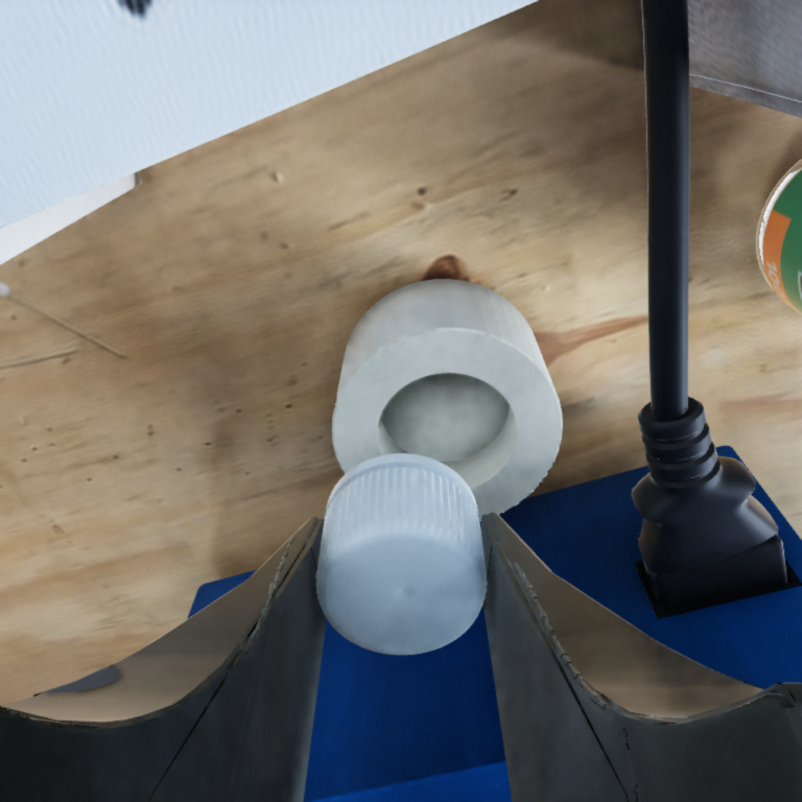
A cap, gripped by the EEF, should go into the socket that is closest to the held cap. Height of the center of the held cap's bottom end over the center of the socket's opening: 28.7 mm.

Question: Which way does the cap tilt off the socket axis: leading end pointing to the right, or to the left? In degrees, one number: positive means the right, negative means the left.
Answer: 0

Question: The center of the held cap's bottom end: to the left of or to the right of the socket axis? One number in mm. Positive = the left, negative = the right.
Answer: 10.8

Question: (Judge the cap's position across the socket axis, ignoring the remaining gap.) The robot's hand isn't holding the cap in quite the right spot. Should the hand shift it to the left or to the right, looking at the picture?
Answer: It should shift it to the right.
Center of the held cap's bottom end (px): (401, 518)
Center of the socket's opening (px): (446, 435)
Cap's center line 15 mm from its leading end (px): (401, 565)
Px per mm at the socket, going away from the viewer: 3.5
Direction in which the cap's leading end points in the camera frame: [0.01, -0.45, 0.89]
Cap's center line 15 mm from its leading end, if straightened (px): (401, 566)
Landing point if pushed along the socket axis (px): (402, 446)
